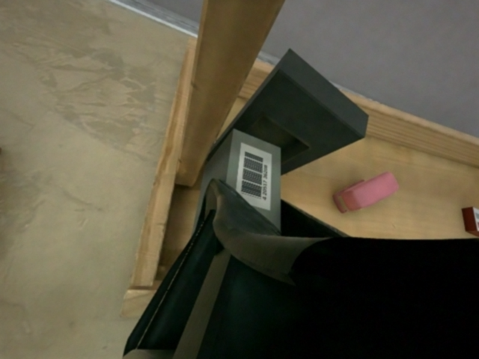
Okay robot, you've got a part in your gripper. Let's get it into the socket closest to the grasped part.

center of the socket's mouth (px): [264, 147]
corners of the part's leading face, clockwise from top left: [234, 127], [280, 147], [243, 179], [204, 166]
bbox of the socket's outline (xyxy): [229, 113, 309, 171]
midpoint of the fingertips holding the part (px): [256, 183]
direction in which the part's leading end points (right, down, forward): [0.09, -0.86, 0.50]
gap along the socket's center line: 16.4 mm
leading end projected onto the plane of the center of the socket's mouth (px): [247, 140]
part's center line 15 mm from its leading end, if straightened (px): [231, 175]
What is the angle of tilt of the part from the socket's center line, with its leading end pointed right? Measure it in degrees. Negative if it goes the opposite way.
-16
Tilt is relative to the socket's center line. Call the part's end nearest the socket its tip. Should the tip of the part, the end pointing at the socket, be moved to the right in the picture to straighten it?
Yes
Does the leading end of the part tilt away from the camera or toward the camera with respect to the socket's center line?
away
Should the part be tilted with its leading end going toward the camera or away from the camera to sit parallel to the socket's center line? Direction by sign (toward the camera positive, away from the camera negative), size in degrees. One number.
7
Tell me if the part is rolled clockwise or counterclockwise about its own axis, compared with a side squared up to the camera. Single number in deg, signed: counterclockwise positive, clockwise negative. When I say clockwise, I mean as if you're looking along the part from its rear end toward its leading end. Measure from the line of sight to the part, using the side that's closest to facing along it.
-24
